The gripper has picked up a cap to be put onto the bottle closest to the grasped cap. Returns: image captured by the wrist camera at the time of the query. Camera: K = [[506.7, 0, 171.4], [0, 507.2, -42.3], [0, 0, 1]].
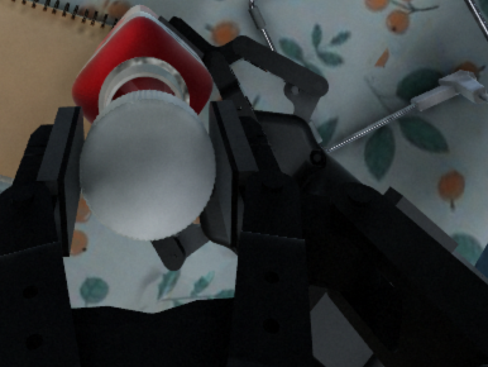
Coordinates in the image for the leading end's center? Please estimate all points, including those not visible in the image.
(147, 153)

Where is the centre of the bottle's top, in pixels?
(144, 112)

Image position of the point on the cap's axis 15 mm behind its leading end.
(147, 168)

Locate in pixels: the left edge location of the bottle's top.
(103, 113)

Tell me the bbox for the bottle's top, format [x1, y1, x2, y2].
[104, 72, 184, 153]

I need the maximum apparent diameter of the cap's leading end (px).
131 px

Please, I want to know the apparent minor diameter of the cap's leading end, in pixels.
125 px

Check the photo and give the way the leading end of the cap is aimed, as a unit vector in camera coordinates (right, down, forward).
[-0.05, 0.10, 0.99]

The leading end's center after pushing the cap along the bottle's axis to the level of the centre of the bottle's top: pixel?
(144, 116)

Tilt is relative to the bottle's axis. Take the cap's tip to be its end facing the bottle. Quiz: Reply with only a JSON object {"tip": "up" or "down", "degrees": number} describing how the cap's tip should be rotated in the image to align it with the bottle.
{"tip": "up", "degrees": 3}

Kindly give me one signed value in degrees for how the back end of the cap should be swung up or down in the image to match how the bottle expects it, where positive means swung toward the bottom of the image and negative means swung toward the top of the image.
+3°

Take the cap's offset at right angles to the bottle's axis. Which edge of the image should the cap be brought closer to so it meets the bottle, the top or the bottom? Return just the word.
top

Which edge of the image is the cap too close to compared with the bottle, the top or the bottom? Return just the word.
bottom

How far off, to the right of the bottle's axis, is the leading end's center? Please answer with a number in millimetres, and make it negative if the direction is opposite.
+0.2
